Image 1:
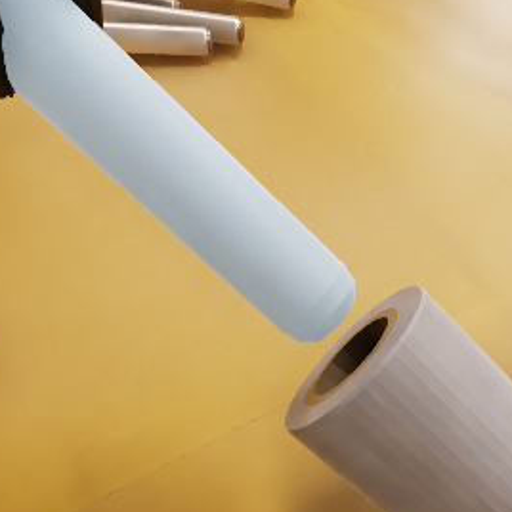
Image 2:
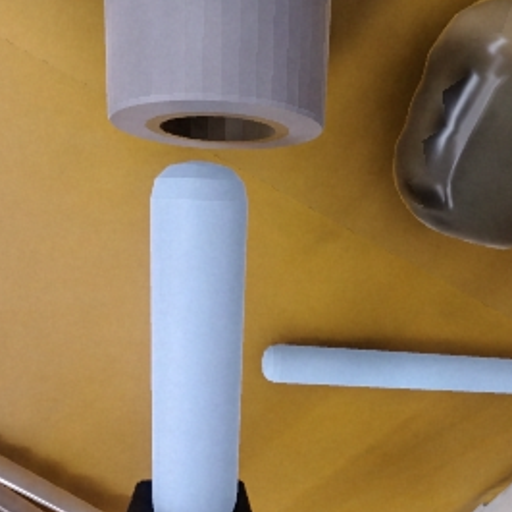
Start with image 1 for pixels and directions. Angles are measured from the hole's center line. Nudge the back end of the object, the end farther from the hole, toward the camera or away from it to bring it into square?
Toward the camera

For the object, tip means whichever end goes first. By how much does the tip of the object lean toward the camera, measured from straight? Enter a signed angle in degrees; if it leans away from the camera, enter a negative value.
2°

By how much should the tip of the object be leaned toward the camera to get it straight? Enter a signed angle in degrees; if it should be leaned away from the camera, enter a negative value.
-2°

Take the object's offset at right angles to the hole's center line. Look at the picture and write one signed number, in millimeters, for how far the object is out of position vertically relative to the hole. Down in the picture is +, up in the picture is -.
-2.4 mm

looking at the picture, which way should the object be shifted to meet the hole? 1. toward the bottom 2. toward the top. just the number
1
